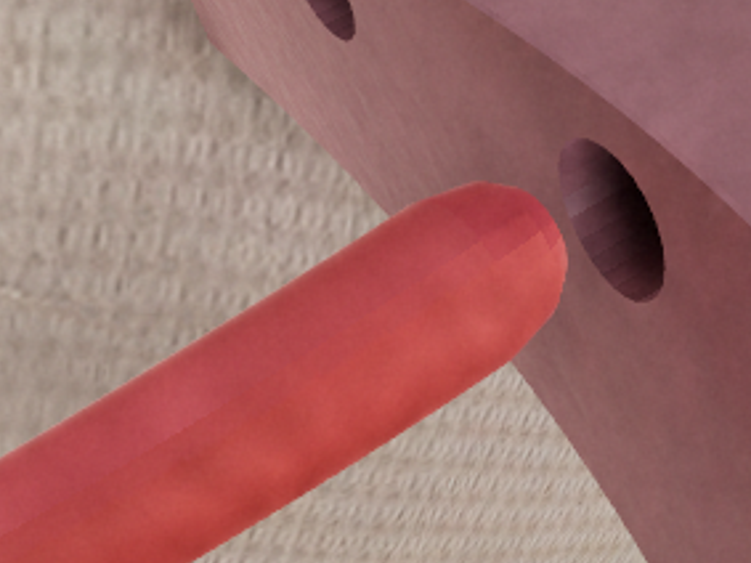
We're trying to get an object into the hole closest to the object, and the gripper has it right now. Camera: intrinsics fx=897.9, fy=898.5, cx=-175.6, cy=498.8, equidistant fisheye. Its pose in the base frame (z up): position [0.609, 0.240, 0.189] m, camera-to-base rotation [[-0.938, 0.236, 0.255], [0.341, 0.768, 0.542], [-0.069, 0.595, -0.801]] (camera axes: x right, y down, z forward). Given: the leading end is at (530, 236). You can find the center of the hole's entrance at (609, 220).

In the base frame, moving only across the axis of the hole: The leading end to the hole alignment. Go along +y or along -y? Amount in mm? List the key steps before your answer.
Move toward the bottom of the picture ≈ 2.1 mm, along [-0.21, 0.78, 0.60]
Move to the far side ≈ 2.2 mm, along [-0.16, 0.57, -0.80]
y: 2.1 × 0.78 + 2.2 × 0.57 = 2.9 mm
Final answer: +y, 2.9 mm

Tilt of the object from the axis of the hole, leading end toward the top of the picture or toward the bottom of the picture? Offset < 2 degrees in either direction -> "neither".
Up

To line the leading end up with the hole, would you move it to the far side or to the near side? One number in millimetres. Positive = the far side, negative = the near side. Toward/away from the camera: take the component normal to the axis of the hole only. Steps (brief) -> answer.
Leading end at (530, 236), hole at (609, 220)
Gap along the axis ≈ 9.6 mm
Pushed straight in, it lands at (608, 193)
Its miss has a component of 11.4 px to the near side
Scale that way ≈ 5.1 px/mm
Offset = 11.4 / 5.1 = 2.2 mm
Final answer: 2.2

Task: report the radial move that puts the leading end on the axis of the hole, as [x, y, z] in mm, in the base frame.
[-0.8, 2.9, -0.5]

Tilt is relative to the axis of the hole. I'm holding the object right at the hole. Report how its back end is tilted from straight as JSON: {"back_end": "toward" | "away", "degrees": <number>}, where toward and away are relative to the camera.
{"back_end": "toward", "degrees": 11}

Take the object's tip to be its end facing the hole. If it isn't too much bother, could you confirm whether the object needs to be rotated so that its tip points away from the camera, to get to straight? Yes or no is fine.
No

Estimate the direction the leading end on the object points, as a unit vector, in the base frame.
[-0.96, -0.19, -0.19]
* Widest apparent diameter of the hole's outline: 180 px
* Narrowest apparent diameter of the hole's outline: 78 px
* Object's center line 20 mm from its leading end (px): (360, 345)
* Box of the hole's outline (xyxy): [558, 137, 664, 302]
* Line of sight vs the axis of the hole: 60 degrees
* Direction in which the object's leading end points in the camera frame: [0.85, -0.49, -0.20]
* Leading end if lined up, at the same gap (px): (532, 264)
